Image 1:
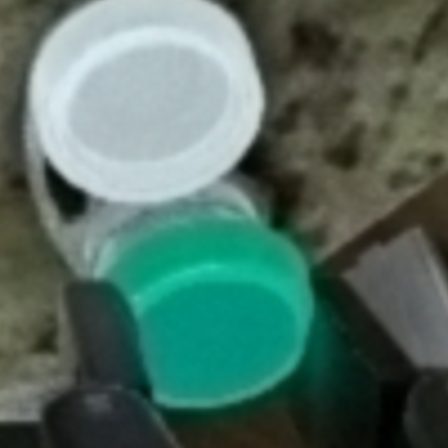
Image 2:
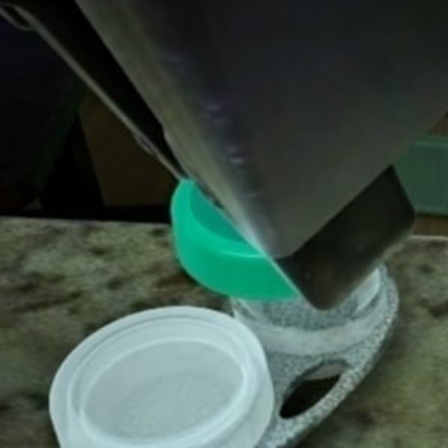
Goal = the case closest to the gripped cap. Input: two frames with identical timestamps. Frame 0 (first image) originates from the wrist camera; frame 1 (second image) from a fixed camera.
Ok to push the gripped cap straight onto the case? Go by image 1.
No. Swing the gripped cap's tail end 2° farther from the camera, pivoting on its leading end. Shift the gripped cap 2.3 mm left and 4.8 mm farther from the camera. Then slide it straight on.
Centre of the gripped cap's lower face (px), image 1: [202, 298]
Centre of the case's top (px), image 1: [177, 265]
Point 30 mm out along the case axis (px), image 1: [216, 421]
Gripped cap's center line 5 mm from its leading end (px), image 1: [208, 323]
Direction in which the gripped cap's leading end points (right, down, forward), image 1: [-0.01, -0.67, 0.74]
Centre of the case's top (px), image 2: [308, 277]
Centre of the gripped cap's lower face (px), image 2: [275, 234]
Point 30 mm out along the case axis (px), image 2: [296, 131]
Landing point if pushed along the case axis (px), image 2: [281, 287]
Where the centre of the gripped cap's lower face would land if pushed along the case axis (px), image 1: [187, 240]
